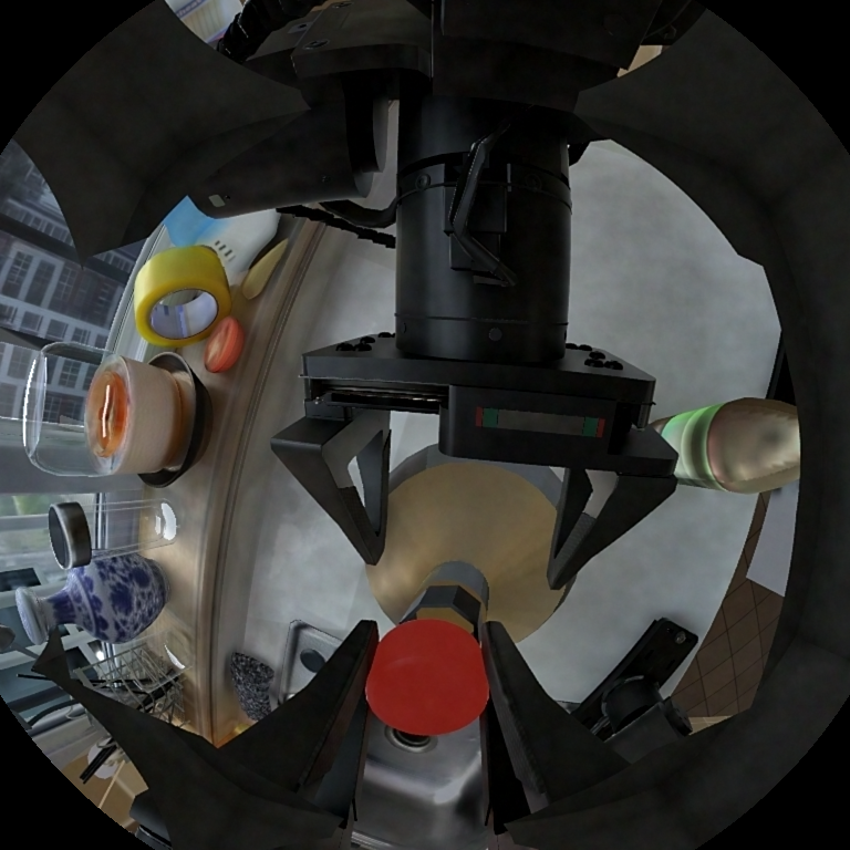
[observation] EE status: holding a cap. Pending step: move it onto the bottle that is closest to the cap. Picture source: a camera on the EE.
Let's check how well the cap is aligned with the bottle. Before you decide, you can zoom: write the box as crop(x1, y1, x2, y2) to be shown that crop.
crop(350, 550, 510, 710)
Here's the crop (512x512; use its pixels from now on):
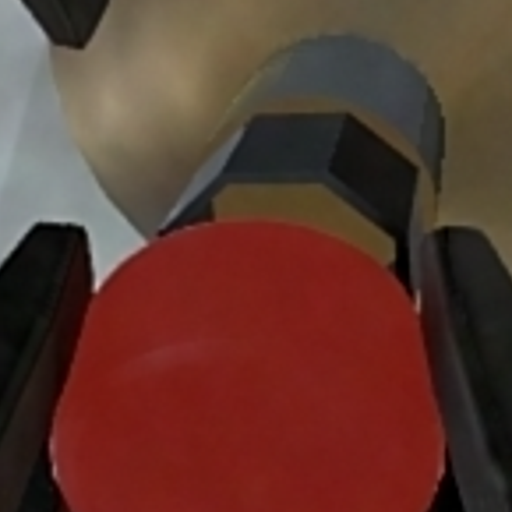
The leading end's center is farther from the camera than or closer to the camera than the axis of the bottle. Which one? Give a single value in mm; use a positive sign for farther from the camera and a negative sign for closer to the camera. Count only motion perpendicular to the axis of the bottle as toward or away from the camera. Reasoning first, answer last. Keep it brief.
Leading end at [252, 346], bottle at [284, 281]
Gap along the axis ≈ 5.9 mm
Pushed straight on, it lands at [264, 315]
Its miss has a component of 39.4 px farther from the camera
Scale that way ≈ 8.12 px/mm
Offset = 39.4 / 8.12 = 4.9 mm
=> 4.9
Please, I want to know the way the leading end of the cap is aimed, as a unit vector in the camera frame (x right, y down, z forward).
[0.03, 0.03, 1.00]
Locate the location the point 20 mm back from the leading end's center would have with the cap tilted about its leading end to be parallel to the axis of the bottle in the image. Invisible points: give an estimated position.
[201, 470]
